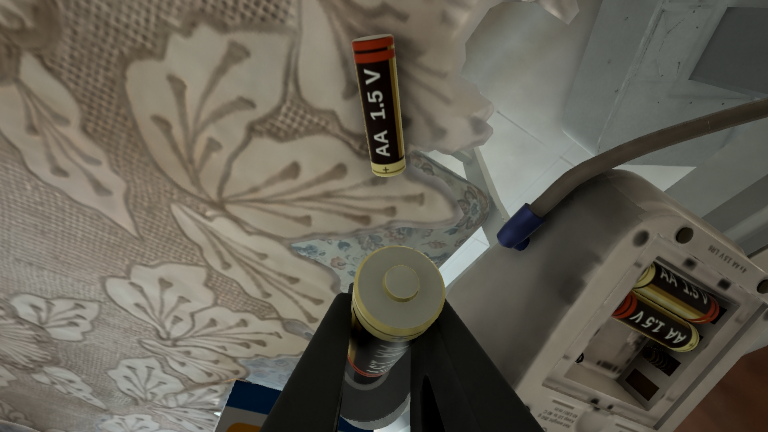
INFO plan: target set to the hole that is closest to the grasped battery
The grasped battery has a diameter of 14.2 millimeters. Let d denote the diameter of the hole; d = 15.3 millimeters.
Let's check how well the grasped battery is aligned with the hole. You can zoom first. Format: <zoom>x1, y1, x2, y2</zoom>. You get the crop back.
<zoom>260, 232, 460, 432</zoom>
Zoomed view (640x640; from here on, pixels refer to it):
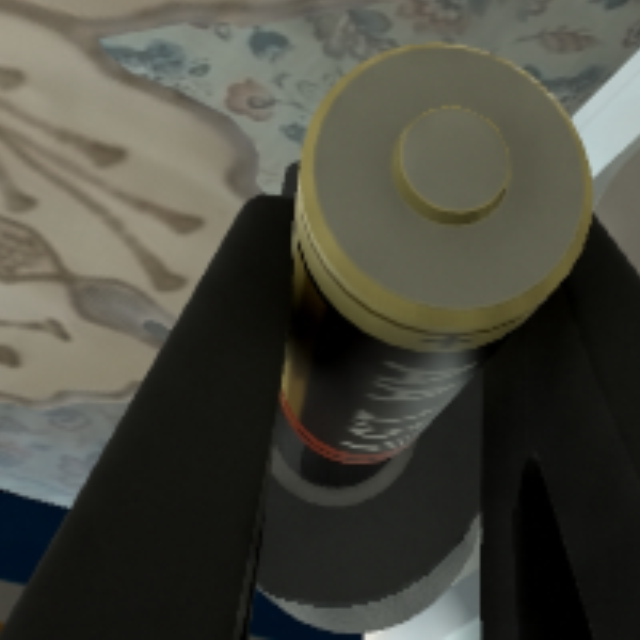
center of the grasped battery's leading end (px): (358, 375)
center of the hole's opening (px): (338, 412)
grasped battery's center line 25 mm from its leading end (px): (391, 300)
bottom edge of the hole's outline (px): (335, 488)
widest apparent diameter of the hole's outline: 145 px
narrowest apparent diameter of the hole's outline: 133 px
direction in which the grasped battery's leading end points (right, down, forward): [-0.12, 0.56, 0.82]
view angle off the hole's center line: 14°
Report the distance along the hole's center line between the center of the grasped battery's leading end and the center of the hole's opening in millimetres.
Unclear from nearly end-on: roughly 19 to 32 mm. A side view would settle it.
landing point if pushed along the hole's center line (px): (373, 448)
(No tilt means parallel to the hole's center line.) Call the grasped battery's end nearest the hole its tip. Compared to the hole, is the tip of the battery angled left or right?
Left.
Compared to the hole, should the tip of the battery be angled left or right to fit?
Right.
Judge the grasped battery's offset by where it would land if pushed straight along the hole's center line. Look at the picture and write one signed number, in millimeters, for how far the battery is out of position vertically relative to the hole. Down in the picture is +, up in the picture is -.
+3.7 mm
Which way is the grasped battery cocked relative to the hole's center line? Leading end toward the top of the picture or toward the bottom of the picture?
up
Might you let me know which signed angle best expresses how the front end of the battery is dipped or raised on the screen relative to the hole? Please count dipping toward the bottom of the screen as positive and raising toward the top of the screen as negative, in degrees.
-4°
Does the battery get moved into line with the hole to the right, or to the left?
left
